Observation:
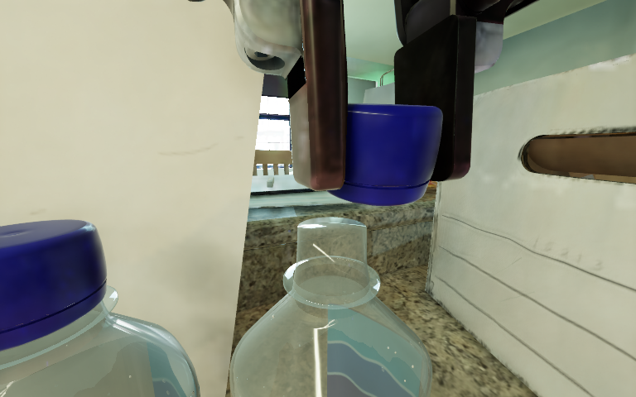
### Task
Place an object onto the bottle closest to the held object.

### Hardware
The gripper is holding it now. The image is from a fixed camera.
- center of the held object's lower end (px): (370, 186)
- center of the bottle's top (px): (332, 225)
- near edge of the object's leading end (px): (374, 207)
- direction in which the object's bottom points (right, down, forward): [-0.03, 0.92, 0.38]
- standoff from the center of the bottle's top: 14.5 mm
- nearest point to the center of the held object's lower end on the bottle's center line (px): (332, 182)

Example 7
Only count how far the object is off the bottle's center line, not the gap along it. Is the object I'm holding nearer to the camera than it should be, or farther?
It's nearer than it should be.

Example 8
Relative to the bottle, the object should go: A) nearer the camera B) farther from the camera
B

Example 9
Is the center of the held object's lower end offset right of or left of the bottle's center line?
right

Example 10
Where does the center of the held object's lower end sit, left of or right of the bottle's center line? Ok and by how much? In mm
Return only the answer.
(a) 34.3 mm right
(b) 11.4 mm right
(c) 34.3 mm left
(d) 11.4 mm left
b

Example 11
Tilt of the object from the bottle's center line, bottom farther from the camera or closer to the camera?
farther

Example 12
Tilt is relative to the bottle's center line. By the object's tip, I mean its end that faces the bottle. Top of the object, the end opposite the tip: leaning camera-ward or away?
Camera-ward
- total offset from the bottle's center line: 13.7 mm
